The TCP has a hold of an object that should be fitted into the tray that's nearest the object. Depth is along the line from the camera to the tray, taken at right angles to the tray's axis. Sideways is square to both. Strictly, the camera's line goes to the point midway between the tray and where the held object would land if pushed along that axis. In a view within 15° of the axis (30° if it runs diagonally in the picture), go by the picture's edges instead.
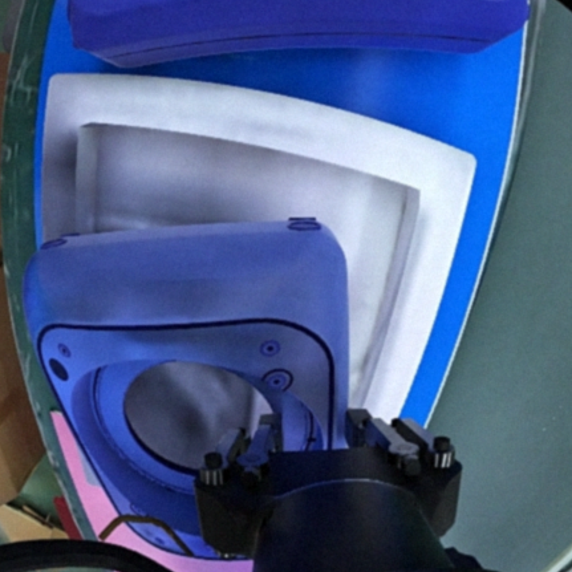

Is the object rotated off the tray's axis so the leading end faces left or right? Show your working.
Leading end at (205, 406)
50 mm back along its center line: (191, 464)
If it were straight, that would be at (187, 463)
The difference has a component of 4.9 px right
At about 1.86 px/mm, that's 4.9 / 1.86 = 2.6 mm
Its rear end leans asin(2.6 / 50) = 3° that way, so its leading end points left
Answer: Left
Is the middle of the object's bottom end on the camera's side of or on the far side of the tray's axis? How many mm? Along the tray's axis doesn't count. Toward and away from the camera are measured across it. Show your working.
Leading end at (205, 406), tray at (217, 366)
Gap along the axis ≈ 18.0 mm
Pushed straight in, it lands at (210, 389)
Its miss has a component of 24.5 px away from the camera
Scale that way ≈ 1.18 px/mm
Offset = 24.5 / 1.18 = 20.8 mm
Answer: Far side, 20.8 mm
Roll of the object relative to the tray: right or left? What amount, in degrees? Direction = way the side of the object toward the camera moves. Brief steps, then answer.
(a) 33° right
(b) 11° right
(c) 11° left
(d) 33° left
Across its leading end, its midline runs from (87, 404) to (343, 400)
Matched to the tray, that would run from (81, 384) to (339, 421)
So it's rolled about 11° left
Answer: c
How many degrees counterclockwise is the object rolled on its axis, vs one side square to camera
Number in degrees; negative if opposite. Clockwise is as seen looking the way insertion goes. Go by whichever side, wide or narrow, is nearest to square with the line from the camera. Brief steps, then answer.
Across its leading end, its midline runs from (87, 404) to (343, 400)
Square to the camera, that would run from (79, 367) to (333, 435)
So it's rolled about 20° counterclockwise
Answer: +20
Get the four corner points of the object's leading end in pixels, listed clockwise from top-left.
(37, 239), (349, 213), (336, 505), (135, 504)
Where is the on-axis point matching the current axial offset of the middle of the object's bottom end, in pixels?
(212, 382)
